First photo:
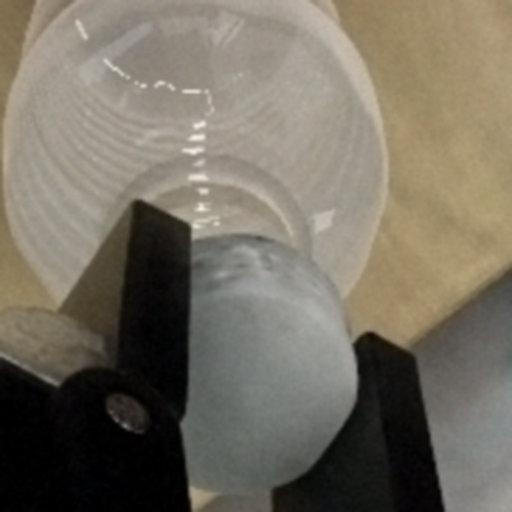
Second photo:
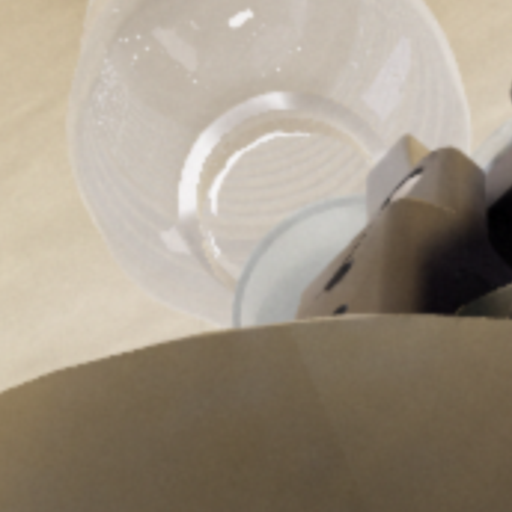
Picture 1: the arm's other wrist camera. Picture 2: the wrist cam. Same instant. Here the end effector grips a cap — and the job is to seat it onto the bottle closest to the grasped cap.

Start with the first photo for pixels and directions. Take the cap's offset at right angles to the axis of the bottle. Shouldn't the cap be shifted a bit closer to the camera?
No

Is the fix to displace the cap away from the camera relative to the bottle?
Yes

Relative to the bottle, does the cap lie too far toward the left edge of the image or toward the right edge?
It lies too far toward the right edge.

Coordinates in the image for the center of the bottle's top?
(206, 268)

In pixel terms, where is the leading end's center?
(229, 348)

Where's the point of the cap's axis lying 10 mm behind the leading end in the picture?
(239, 386)

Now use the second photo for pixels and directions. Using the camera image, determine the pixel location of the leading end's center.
(355, 309)

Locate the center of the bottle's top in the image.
(291, 208)

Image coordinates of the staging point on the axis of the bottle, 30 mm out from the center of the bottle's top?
(313, 280)

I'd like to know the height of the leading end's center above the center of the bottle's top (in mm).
35 mm

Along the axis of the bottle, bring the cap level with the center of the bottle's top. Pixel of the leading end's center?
(323, 221)

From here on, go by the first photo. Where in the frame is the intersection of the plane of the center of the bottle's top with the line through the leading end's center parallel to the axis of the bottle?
(215, 237)
